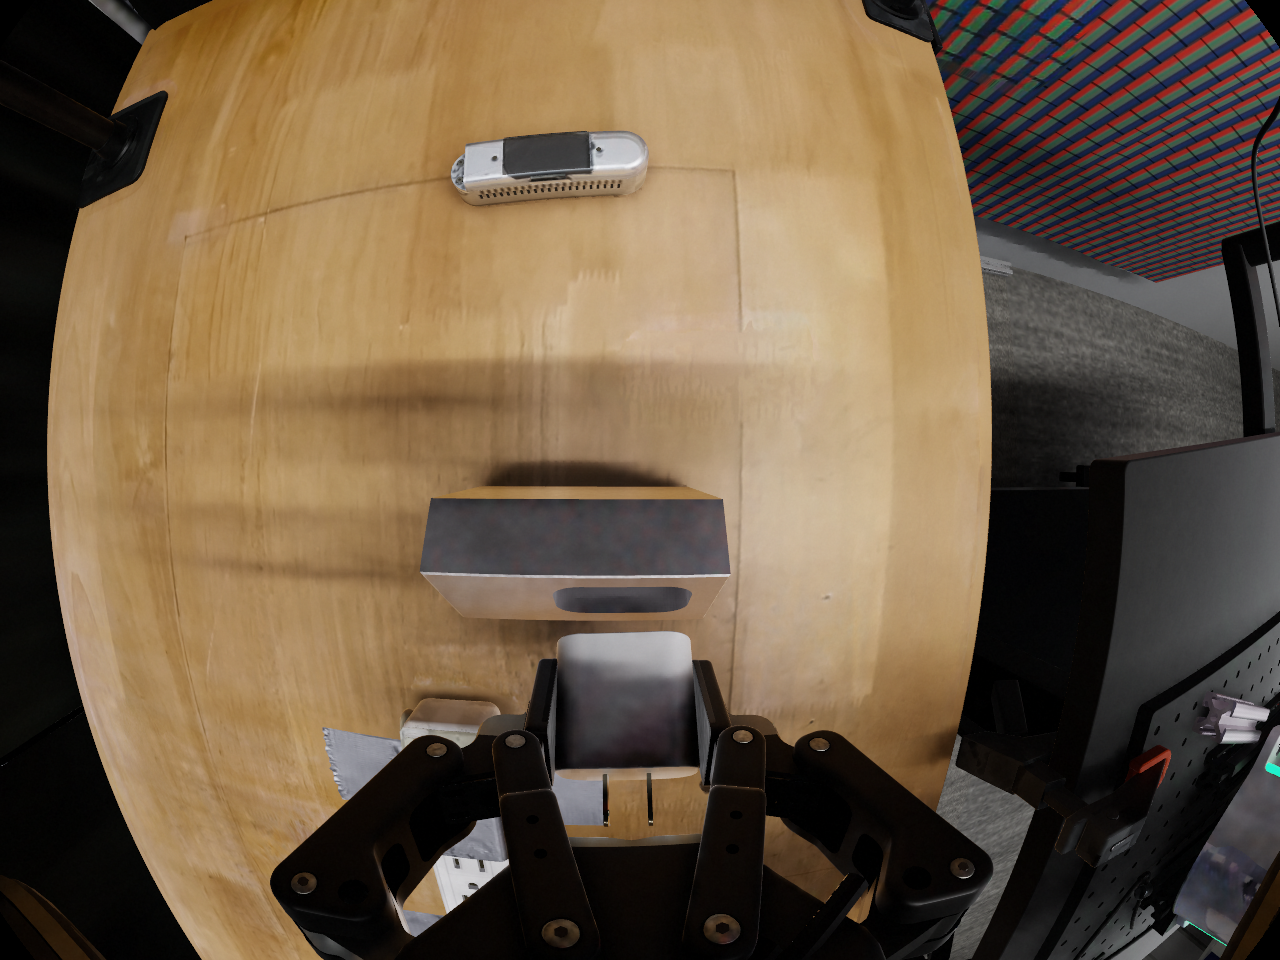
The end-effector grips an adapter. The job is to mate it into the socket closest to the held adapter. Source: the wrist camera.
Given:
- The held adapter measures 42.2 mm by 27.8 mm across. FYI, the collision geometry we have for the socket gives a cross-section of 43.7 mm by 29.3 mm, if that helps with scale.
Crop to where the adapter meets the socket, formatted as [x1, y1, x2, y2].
[400, 490, 770, 860]
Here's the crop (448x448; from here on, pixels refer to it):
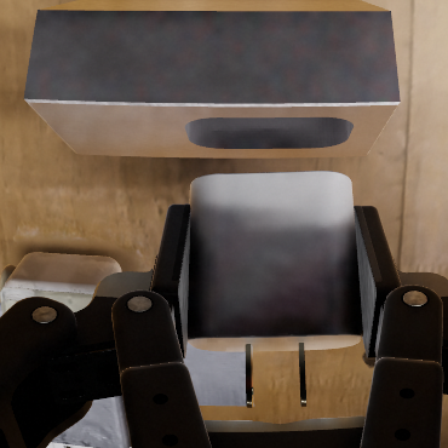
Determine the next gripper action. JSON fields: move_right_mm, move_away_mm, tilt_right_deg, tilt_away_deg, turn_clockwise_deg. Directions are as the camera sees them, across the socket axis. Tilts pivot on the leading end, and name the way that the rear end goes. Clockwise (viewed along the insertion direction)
{"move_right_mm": -0.4, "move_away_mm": -6.5, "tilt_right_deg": 0, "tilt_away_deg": 10, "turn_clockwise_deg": 3}
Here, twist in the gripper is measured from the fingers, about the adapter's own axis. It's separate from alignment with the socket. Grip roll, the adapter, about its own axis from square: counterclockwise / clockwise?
Counterclockwise
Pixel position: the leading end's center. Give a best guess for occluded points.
(271, 191)
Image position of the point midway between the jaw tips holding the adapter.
(271, 233)
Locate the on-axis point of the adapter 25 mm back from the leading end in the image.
(273, 280)
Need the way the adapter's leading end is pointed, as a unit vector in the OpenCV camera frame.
[-0.03, -0.77, 0.63]
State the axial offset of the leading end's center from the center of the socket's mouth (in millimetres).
14.2
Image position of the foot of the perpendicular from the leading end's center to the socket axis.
(269, 186)
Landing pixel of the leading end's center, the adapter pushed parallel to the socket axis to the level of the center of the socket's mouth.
(270, 141)
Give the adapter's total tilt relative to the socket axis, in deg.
10
